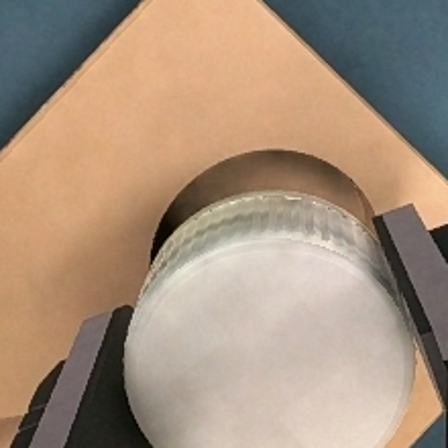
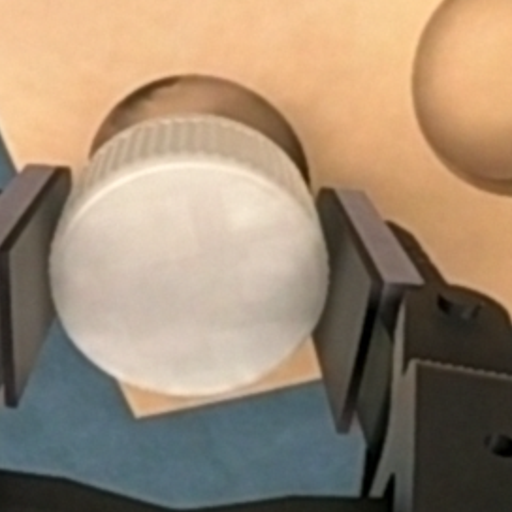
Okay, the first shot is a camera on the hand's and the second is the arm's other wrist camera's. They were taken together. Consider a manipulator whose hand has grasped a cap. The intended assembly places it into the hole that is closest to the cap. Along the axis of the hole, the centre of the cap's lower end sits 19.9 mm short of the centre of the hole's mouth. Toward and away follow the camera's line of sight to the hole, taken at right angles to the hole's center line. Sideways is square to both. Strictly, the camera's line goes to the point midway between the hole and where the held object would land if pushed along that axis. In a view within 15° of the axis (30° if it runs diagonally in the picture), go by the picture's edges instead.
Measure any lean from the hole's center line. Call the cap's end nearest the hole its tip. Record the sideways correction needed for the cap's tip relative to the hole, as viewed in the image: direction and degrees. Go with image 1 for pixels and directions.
Left, 9°
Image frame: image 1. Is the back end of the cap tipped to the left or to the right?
left
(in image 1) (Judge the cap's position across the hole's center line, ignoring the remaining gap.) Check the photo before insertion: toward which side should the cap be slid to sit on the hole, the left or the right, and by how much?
The right, 2 mm
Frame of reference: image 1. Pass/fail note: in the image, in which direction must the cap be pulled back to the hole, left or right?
Right
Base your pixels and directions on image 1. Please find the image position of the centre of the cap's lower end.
(272, 312)
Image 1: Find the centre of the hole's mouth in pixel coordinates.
(269, 264)
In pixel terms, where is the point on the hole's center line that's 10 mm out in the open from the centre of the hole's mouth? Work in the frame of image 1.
(278, 285)
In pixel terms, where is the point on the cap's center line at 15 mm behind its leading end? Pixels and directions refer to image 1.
(271, 361)
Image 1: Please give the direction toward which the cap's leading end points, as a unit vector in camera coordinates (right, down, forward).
[-0.05, -0.20, 0.98]
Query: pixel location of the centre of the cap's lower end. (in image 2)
(190, 233)
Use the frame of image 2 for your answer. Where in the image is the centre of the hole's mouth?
(195, 187)
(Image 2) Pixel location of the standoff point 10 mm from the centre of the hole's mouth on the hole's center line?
(186, 205)
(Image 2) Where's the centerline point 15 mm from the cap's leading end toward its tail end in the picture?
(188, 278)
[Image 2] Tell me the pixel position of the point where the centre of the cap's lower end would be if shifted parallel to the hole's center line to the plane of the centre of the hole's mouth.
(208, 192)
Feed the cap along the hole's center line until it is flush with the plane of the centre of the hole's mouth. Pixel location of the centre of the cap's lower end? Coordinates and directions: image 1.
(255, 265)
